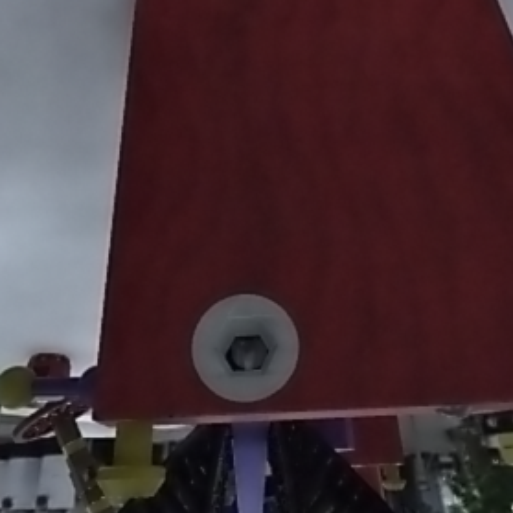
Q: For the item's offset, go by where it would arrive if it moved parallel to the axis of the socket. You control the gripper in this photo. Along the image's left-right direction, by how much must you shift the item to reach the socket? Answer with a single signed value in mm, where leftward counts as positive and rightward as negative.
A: +1.1 mm
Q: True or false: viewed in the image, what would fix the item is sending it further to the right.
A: False
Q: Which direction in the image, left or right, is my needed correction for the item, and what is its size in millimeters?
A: Left, 1.1 mm
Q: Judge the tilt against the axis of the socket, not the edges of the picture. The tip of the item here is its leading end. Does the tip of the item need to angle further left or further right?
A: Further left
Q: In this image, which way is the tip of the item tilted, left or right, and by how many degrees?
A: Right, 6 degrees
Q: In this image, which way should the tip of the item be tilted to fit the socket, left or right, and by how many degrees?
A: Left, 6 degrees
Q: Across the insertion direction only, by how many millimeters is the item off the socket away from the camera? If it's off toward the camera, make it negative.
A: +4.6 mm
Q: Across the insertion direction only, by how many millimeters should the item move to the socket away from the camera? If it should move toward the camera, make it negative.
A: -4.6 mm
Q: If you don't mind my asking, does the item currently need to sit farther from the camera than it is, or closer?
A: closer
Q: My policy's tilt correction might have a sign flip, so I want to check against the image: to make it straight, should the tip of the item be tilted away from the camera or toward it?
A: The tip should be tilted toward the camera.
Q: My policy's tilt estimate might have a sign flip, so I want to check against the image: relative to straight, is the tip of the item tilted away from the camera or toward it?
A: The tip is tilted away from the camera.
